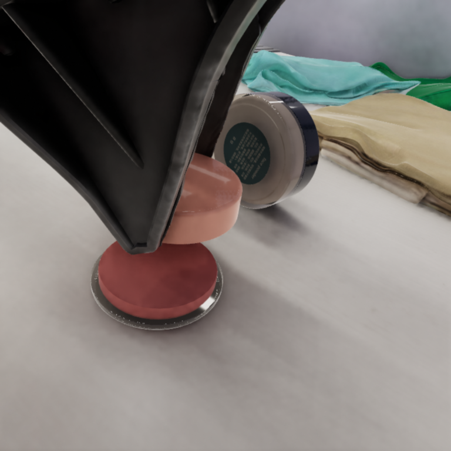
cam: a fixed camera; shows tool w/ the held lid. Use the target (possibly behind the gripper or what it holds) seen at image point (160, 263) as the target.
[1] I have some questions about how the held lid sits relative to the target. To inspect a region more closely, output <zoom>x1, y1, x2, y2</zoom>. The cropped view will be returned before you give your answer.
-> <zoom>60, 140, 270, 350</zoom>
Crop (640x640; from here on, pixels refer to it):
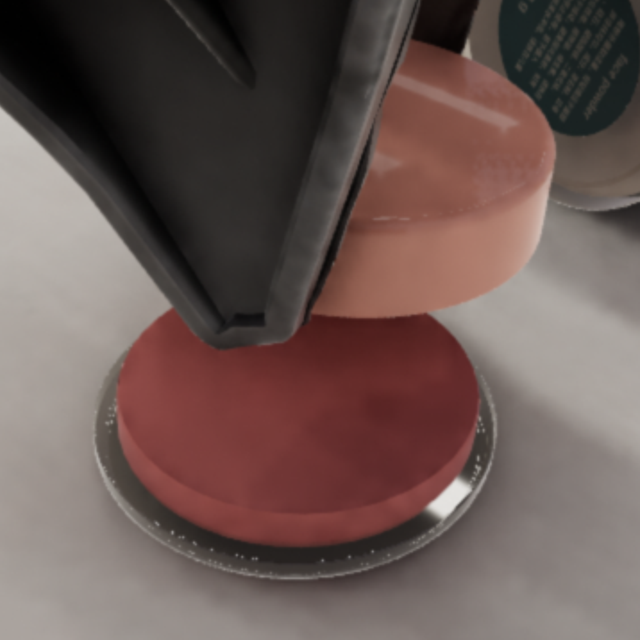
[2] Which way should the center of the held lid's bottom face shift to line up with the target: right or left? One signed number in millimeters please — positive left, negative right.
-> +4.1
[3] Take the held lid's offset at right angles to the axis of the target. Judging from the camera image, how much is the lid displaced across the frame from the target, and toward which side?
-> 4.1 mm toward the right
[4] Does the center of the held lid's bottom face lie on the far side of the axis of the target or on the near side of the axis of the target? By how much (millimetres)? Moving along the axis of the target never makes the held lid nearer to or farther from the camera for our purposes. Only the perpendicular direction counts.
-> 19.2 mm to the far side
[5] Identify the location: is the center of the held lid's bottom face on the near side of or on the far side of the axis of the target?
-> Far side
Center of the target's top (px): (304, 376)
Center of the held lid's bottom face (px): (348, 195)
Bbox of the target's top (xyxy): [115, 271, 479, 513]
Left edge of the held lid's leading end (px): (144, 177)
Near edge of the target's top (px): (291, 514)
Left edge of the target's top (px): (118, 366)
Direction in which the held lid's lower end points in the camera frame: [-0.16, 0.81, 0.57]
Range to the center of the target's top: 14.7 cm
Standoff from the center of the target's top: 17.7 mm
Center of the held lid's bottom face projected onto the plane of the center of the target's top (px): (340, 294)
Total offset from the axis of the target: 19.6 mm
